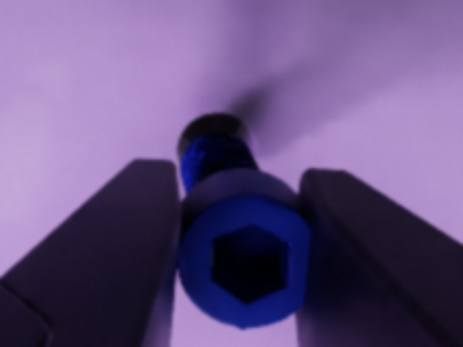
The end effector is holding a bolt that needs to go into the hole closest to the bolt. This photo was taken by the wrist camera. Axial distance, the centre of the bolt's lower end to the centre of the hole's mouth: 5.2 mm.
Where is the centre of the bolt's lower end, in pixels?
(216, 165)
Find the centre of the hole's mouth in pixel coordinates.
(216, 150)
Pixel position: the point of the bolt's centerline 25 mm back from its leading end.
(234, 249)
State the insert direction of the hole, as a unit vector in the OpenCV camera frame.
[0.03, -0.31, 0.95]
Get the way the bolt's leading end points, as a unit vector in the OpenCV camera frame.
[0.05, -0.26, 0.96]
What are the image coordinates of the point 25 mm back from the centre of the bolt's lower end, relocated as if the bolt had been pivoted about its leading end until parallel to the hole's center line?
(238, 262)
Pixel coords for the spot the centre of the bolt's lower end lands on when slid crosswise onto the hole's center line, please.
(220, 165)
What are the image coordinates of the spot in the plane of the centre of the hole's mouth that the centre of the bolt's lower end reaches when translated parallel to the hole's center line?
(213, 150)
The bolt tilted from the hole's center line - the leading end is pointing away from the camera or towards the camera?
Away
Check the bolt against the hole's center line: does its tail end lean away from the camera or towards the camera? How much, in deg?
Towards, 3°
